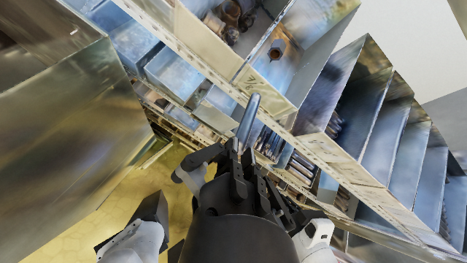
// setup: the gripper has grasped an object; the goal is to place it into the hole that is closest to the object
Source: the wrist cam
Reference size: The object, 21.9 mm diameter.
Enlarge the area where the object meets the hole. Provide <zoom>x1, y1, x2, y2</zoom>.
<zoom>180, 0, 300, 120</zoom>
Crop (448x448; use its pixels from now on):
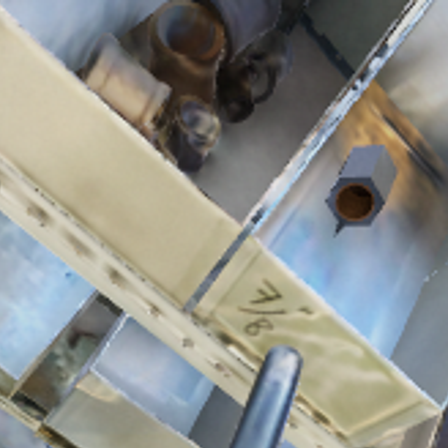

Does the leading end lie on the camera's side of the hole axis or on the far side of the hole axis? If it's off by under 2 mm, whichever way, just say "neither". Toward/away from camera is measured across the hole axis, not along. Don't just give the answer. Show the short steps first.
Leading end at (284, 359), hole at (354, 202)
Gap along the axis ≈ 139.8 mm
Pushed straight in, it lands at (356, 194)
Its miss has a component of 8.5 px towards the camera
Scale that way ≈ 1.53 px/mm
Offset = 8.5 / 1.53 = 5.6 mm
=> camera's side

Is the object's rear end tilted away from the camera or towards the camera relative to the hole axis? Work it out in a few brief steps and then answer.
If it were straight, the object would be seen about 51° from end-on
It's seen about 44° from end-on
Its rear end leans 51 - 44 = 7° towards the camera, so its leading end points away from the camera
=> towards

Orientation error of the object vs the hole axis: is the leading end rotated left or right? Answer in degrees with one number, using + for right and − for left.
-3

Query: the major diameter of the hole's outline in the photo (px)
36

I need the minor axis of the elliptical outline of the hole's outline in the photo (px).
34

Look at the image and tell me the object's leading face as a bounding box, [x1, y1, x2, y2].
[265, 344, 303, 374]

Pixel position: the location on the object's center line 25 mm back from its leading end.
(272, 393)

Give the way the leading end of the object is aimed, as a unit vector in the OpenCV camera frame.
[0.32, -0.80, 0.50]

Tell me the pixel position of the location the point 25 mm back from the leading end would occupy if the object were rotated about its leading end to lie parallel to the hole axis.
(268, 396)
